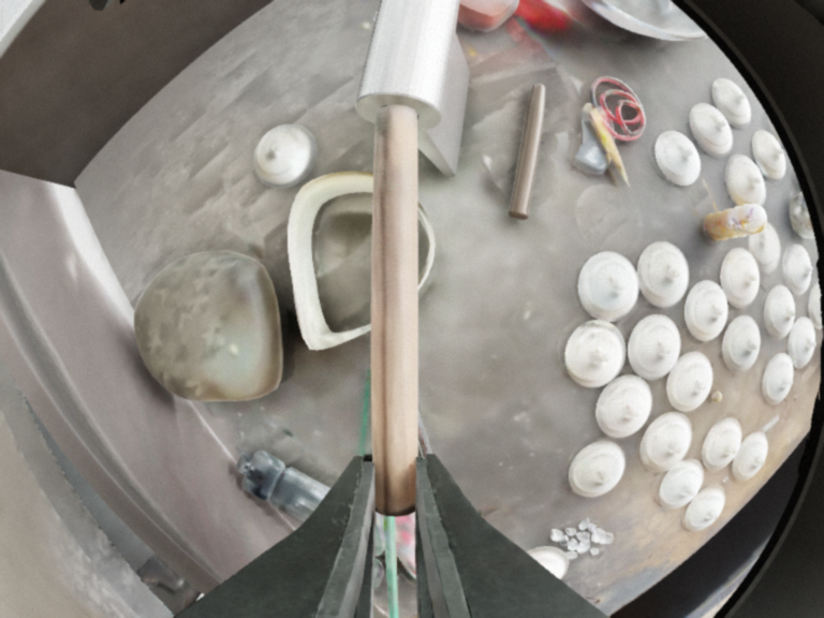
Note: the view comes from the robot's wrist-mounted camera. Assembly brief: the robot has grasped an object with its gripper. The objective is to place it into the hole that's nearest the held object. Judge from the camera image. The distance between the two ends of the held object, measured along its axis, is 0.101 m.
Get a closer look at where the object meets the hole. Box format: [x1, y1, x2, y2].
[260, 0, 520, 260]
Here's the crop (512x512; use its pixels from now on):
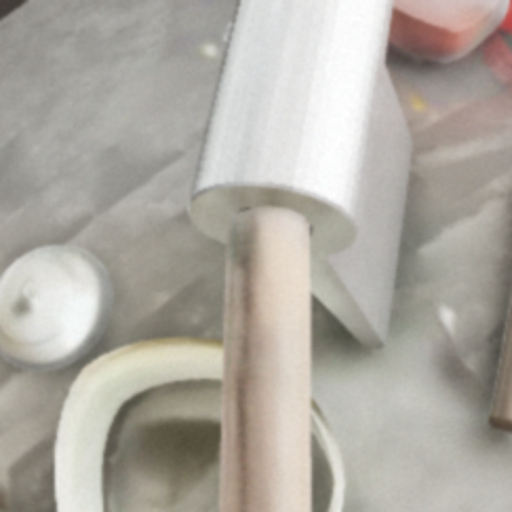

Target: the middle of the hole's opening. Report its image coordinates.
(272, 225)

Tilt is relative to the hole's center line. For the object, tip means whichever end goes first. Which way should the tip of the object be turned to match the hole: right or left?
Right

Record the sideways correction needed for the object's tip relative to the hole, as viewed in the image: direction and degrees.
Right, 7.9°

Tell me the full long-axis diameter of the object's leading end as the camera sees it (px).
82

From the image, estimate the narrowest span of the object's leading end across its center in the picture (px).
41

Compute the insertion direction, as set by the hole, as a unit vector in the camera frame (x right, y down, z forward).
[0.15, -0.99, -0.05]

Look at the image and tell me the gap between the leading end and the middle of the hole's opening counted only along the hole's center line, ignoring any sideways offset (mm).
4.0

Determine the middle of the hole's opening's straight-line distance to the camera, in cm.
11.8 cm

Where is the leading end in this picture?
(268, 227)

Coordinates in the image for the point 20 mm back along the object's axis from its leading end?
(266, 363)

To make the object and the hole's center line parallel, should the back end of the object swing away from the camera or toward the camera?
Away

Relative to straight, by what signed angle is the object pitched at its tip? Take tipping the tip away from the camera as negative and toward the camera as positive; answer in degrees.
-7.0°

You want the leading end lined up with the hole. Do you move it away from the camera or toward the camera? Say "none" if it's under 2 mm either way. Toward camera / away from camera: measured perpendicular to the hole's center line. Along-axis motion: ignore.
Away

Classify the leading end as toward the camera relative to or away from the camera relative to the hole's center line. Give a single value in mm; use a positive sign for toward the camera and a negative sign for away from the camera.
7.7

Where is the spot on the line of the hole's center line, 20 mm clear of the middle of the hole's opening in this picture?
(249, 353)

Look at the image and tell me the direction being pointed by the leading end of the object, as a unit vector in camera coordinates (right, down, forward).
[0.00, -1.00, 0.05]

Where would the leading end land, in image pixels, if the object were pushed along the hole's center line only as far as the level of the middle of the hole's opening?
(272, 202)

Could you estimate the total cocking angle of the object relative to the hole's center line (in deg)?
10.5
